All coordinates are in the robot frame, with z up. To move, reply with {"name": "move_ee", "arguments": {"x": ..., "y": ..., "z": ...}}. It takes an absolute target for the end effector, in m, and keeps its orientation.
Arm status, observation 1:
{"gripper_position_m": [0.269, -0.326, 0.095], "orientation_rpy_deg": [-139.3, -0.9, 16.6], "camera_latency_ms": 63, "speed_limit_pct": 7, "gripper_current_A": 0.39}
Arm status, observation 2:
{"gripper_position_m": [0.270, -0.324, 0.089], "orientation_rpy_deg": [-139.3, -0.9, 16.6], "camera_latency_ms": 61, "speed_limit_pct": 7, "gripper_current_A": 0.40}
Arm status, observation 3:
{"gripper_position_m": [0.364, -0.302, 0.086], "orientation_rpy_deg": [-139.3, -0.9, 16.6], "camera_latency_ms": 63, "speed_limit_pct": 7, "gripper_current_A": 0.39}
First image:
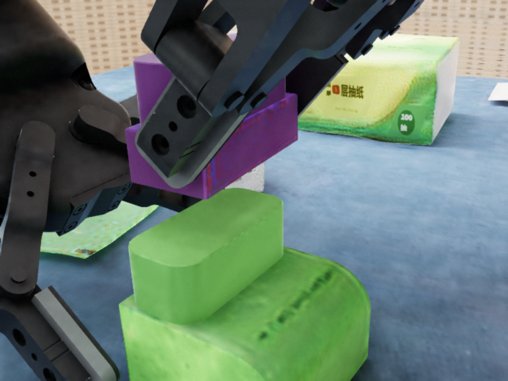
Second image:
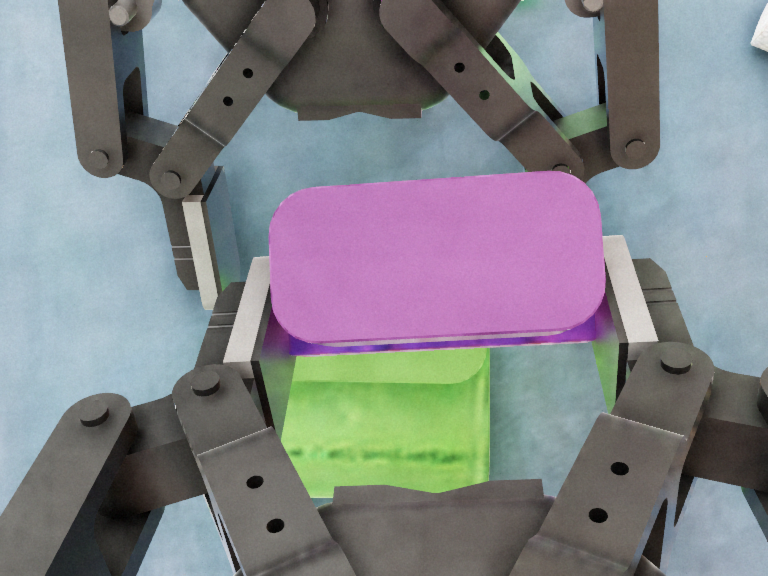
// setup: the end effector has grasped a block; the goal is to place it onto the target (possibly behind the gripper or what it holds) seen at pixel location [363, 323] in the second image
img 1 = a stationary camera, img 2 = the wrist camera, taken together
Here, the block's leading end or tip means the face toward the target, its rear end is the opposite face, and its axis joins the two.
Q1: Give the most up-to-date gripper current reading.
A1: 0.39 A
